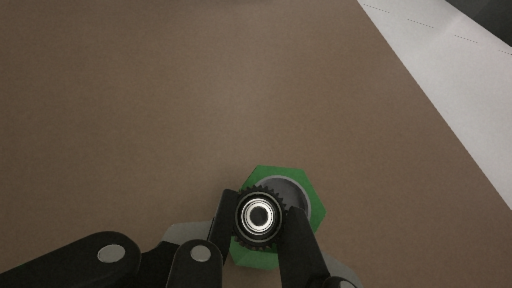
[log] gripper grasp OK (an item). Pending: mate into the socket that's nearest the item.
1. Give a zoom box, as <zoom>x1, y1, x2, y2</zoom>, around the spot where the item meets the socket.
<zoom>140, 88, 340, 288</zoom>
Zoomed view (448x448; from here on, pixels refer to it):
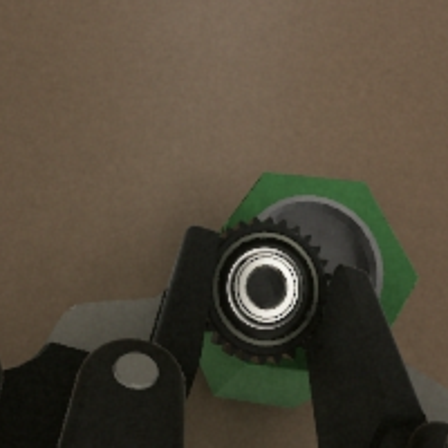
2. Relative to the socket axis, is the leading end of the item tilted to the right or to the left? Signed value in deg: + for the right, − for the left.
-10
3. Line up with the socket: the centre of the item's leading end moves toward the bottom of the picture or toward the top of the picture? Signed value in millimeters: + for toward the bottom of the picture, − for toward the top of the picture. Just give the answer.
-5.4
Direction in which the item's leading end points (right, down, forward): [-0.20, 0.35, 0.92]
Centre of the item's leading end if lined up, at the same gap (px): (311, 264)
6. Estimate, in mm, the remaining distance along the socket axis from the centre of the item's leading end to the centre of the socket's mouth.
Unclear from nearly end-on: probably 0 to 8 mm. A side view would settle it.
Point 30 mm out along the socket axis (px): (330, 241)
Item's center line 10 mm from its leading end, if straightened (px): (256, 284)
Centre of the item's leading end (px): (255, 289)
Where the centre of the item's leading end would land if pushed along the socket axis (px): (255, 290)
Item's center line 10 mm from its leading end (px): (264, 287)
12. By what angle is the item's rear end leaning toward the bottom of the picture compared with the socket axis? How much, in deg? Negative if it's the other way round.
3
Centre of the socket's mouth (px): (310, 266)
